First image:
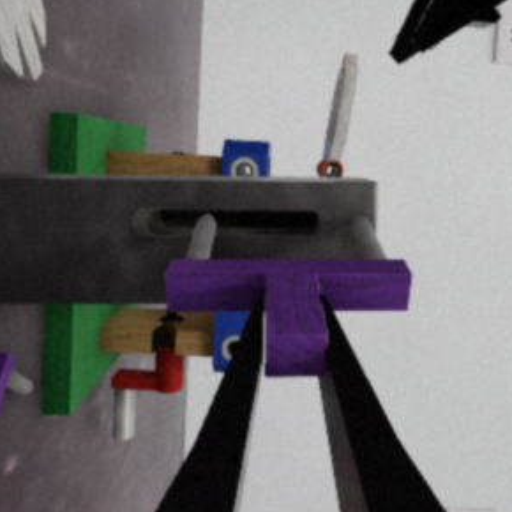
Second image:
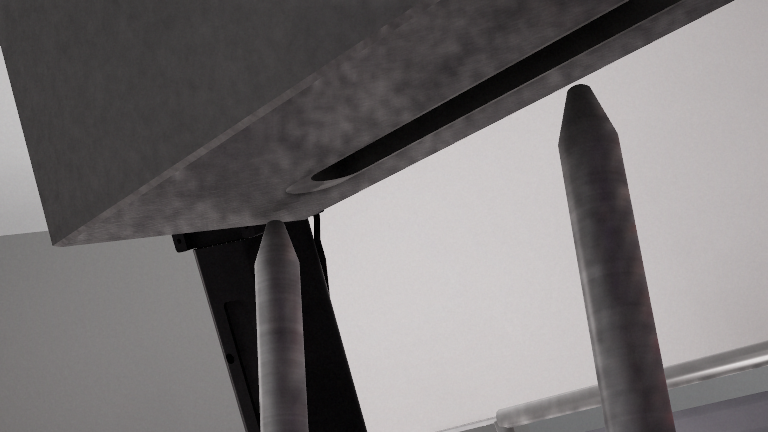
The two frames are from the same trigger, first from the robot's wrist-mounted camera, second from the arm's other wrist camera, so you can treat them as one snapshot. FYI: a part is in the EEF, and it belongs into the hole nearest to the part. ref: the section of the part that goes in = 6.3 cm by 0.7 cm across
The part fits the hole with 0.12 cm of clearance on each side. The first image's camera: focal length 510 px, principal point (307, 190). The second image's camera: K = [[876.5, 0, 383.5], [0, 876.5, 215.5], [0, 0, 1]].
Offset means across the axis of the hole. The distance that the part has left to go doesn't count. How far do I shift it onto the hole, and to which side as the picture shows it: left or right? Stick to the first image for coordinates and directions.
19 mm to the left

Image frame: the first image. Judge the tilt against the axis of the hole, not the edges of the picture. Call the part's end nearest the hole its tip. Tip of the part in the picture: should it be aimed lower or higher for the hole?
lower

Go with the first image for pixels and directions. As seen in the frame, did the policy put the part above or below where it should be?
Above

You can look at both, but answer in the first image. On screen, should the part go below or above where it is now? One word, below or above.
below

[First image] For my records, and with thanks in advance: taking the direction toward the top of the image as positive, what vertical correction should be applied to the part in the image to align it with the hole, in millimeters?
-2 mm

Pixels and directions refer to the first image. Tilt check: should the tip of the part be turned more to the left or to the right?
right

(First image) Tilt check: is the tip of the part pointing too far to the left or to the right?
left
